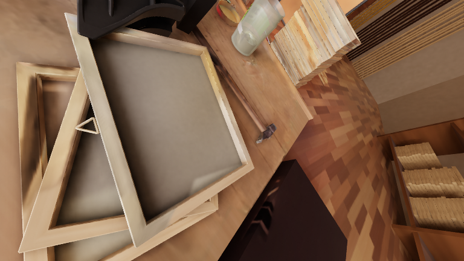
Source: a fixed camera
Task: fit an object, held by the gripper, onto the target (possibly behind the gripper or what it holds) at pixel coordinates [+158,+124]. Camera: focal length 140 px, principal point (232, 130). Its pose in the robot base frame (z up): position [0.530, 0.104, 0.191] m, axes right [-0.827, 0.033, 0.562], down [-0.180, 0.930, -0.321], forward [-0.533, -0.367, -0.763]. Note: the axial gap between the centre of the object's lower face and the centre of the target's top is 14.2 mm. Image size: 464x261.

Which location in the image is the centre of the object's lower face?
(175, 115)

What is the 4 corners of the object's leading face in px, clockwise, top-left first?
(46, 19), (203, 52), (249, 168), (116, 255)

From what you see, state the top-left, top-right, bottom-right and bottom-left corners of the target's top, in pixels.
(92, 31), (212, 75), (219, 209), (15, 255)

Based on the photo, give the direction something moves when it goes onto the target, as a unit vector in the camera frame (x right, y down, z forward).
[-0.56, 0.32, 0.76]

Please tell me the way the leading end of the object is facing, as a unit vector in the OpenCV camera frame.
[-0.62, 0.31, 0.72]

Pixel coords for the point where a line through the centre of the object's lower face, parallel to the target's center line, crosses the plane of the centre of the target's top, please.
(172, 119)

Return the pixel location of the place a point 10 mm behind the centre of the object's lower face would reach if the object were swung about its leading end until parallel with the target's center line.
(177, 111)

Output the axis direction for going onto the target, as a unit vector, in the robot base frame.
[0.00, 0.00, -1.00]

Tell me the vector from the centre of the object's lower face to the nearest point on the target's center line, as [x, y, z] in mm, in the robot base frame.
[15.9, 11.5, 0.0]

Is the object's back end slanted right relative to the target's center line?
Yes

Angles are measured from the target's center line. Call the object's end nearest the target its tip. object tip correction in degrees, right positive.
4

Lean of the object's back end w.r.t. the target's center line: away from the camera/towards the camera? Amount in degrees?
Away, 1 degree

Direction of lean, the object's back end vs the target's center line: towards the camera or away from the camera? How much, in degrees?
Away, 1 degree

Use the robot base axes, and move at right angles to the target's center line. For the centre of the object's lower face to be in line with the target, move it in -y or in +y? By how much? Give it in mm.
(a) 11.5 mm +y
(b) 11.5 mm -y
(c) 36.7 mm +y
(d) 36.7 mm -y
a

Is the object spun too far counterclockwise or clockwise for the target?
Counterclockwise

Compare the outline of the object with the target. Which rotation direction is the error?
Counterclockwise

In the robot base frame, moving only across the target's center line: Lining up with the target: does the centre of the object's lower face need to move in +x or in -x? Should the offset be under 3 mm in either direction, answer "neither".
+x

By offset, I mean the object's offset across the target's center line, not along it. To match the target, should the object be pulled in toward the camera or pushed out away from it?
Pulled in

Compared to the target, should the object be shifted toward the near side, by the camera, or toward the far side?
Toward the near side, 15.6 mm.
